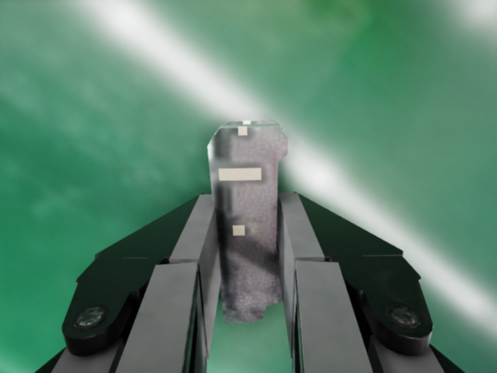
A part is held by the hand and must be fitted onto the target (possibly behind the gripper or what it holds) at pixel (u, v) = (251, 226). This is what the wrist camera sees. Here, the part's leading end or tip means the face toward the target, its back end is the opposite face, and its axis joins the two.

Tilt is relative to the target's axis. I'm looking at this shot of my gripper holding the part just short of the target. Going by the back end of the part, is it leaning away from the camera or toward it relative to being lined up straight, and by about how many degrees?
Away from the camera, 9.9°
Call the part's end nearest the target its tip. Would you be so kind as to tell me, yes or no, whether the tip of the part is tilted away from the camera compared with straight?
No
